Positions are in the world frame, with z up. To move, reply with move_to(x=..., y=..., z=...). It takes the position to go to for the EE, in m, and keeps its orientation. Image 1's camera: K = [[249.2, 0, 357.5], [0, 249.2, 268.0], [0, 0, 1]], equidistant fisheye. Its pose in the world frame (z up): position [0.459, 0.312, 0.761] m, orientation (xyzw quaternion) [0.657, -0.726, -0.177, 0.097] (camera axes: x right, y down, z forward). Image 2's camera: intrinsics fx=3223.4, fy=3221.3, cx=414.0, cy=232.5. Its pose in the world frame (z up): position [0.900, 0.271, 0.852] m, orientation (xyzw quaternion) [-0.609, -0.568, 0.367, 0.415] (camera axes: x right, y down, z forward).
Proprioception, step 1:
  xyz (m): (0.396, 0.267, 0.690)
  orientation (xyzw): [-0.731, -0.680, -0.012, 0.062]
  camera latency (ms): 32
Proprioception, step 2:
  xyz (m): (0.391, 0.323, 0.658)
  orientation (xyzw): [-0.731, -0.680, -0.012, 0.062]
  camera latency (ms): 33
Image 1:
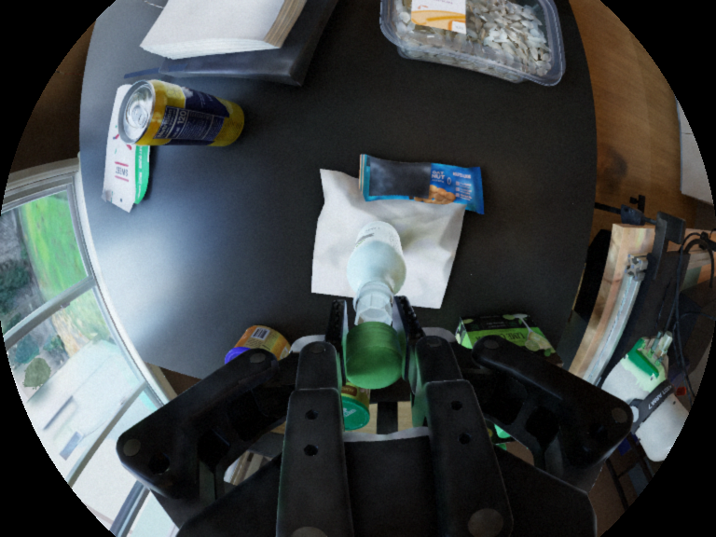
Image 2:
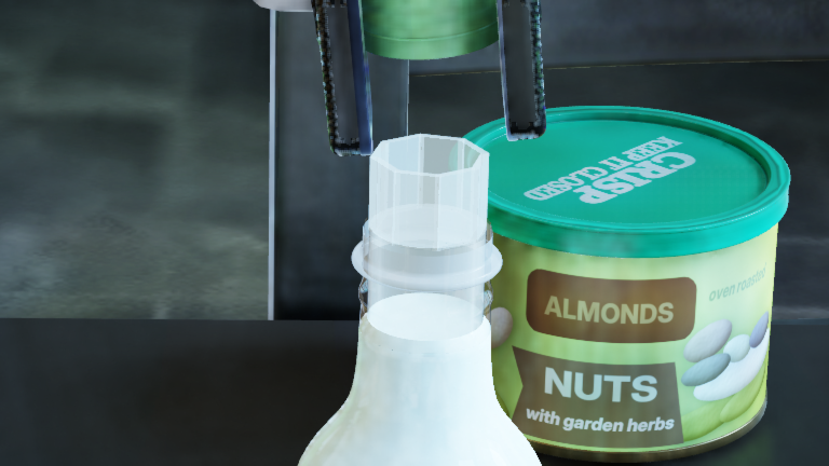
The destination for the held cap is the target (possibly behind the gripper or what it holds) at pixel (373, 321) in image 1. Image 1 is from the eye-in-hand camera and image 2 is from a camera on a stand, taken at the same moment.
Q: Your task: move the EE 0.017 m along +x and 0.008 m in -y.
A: move_to(x=0.408, y=0.315, z=0.658)
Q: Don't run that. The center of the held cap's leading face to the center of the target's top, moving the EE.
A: move_to(x=0.387, y=0.324, z=0.634)
